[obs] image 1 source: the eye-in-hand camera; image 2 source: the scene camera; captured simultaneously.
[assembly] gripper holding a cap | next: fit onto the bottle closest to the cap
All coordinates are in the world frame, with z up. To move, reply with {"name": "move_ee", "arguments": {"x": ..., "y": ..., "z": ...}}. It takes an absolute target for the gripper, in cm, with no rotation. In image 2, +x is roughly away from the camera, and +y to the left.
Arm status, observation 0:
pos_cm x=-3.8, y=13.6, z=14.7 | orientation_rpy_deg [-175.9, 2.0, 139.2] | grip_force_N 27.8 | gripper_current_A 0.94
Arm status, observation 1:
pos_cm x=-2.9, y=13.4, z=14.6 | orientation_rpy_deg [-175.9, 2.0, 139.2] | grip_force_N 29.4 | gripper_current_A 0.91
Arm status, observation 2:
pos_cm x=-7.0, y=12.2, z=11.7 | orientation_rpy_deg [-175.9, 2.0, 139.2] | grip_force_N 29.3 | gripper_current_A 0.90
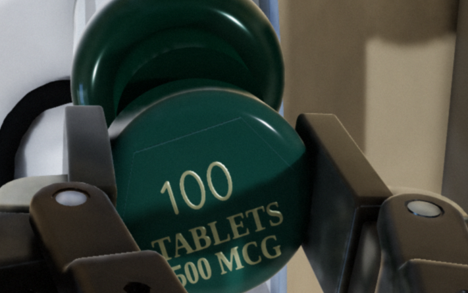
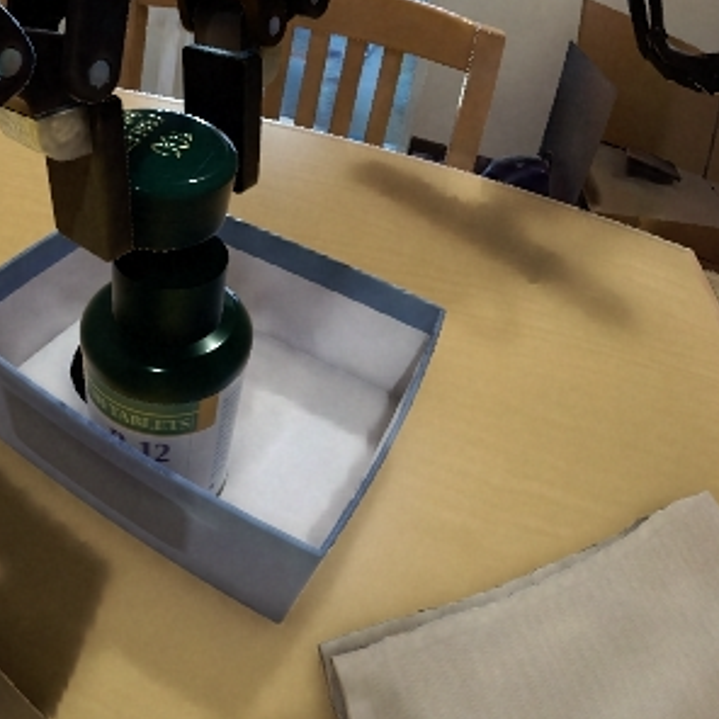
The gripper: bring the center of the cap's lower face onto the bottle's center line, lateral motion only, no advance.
{"name": "move_ee", "arguments": {"x": -7.5, "y": 11.6, "z": 11.7}}
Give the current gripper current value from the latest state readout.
0.90 A
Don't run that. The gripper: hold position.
{"name": "move_ee", "arguments": {"x": -7.0, "y": 12.2, "z": 11.7}}
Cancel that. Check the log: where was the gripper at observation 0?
x=-3.8, y=13.6, z=14.7
